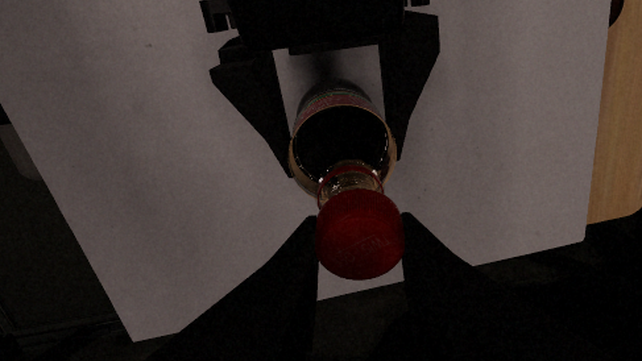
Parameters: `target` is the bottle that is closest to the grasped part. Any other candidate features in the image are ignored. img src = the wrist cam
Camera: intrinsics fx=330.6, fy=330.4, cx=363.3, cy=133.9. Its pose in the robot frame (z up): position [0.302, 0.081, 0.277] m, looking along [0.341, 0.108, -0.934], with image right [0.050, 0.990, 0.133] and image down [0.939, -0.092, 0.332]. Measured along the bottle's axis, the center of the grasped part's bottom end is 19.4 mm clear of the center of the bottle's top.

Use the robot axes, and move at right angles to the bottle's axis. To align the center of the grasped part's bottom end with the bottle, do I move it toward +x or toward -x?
+x

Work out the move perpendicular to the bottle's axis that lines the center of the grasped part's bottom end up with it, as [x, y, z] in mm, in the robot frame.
[8.8, -0.4, 0.0]

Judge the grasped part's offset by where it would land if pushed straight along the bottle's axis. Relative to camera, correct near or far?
Far

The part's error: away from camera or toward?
Toward the camera.

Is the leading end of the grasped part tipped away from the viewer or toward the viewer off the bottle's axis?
Toward

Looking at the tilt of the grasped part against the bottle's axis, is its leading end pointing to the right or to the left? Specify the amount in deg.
Right, 6°

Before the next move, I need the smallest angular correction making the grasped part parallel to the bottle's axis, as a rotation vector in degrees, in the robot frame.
[-6, -5, 0]

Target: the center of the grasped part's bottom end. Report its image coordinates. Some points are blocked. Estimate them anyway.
(359, 223)

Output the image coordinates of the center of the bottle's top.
(353, 214)

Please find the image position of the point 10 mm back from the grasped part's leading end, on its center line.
(360, 243)

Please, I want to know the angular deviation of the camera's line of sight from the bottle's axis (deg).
34°

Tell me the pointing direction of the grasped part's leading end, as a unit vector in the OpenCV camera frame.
[-0.04, -0.41, 0.91]

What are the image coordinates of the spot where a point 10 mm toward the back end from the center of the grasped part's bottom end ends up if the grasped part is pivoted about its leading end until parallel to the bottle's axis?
(362, 241)

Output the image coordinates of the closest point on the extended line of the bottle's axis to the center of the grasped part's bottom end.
(359, 244)
